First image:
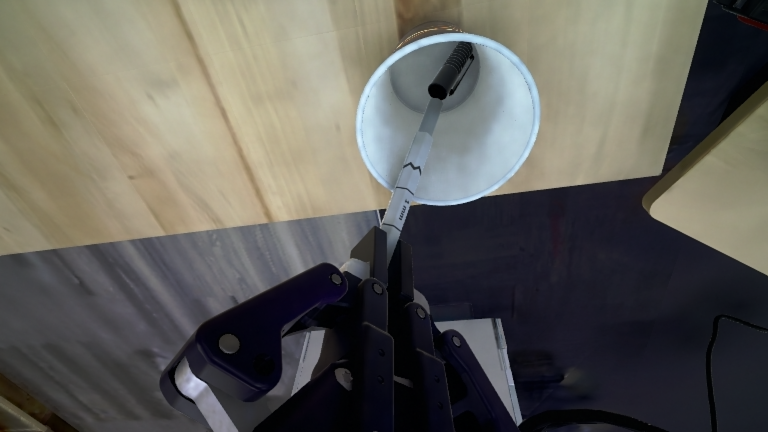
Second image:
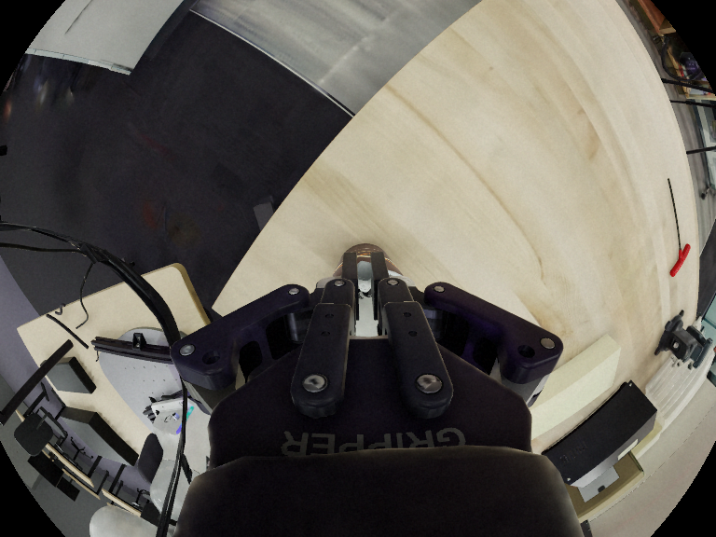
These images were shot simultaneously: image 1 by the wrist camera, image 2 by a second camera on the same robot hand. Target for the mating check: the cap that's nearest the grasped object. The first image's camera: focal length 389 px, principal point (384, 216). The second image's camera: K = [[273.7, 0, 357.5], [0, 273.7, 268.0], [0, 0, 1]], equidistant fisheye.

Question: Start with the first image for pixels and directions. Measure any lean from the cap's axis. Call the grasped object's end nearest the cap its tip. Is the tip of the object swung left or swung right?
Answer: It's swung left.
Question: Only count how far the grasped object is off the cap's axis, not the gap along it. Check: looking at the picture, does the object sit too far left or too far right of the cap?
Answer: Too far right
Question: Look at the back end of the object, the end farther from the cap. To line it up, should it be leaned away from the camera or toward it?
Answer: Toward it
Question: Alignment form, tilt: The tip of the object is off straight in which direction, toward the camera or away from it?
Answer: The tip is off straight by 1.8° toward the camera.
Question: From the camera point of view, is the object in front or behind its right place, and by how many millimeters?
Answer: Behind, 3.8 mm
